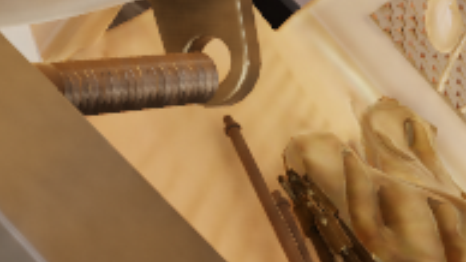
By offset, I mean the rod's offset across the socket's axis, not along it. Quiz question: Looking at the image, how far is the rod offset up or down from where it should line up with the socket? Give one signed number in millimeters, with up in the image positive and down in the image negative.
-2 mm
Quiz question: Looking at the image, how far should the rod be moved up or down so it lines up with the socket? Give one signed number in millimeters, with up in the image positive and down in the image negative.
+2 mm
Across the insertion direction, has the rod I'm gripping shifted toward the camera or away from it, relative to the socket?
It has shifted toward the camera.
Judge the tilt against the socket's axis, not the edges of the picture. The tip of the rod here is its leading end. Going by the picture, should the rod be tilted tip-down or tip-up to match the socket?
tip-down
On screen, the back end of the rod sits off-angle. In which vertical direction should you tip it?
Up
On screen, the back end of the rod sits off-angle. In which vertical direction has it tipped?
Down
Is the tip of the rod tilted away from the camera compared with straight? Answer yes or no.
no
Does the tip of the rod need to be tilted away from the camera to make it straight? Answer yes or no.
yes
